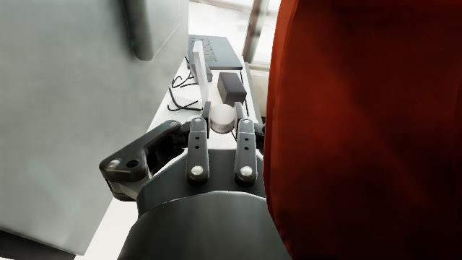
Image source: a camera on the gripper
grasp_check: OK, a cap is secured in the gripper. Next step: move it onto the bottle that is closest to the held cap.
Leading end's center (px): (222, 123)

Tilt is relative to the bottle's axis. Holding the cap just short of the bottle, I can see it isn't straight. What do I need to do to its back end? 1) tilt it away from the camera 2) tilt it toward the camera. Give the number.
1

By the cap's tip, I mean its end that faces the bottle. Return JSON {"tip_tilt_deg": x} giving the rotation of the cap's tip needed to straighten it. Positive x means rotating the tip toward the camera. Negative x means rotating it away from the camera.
{"tip_tilt_deg": 13}
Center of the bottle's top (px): (218, 144)
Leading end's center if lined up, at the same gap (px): (222, 123)
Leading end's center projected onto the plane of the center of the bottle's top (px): (218, 144)

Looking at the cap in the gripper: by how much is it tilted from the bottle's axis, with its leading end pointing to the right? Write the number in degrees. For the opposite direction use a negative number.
5
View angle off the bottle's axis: 39°
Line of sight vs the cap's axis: 34°
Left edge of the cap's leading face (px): (209, 121)
